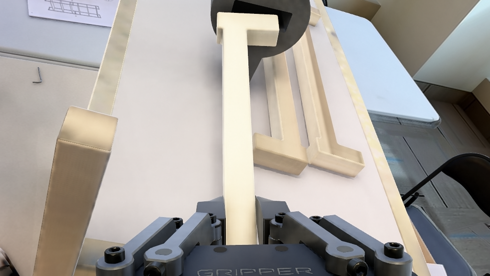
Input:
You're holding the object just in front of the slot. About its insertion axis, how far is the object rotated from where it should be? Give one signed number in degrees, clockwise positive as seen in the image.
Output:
-11.1°

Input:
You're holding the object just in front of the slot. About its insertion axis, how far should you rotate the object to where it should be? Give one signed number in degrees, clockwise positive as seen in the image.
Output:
+11.1°

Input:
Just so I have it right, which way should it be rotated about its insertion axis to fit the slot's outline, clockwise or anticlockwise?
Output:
Clockwise

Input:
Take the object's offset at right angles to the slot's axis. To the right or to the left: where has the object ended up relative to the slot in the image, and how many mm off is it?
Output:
To the left, 10.4 mm

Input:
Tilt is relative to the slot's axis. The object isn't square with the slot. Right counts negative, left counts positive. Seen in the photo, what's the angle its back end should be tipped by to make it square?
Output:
-2.1°

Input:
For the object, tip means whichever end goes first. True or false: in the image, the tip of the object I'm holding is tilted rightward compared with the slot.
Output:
True

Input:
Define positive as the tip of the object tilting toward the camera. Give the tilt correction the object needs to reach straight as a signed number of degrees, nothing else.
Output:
-11.2

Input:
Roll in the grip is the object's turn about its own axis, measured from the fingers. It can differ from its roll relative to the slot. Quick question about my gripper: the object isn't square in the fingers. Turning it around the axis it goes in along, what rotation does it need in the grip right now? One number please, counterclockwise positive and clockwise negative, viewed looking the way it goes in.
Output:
2.0°
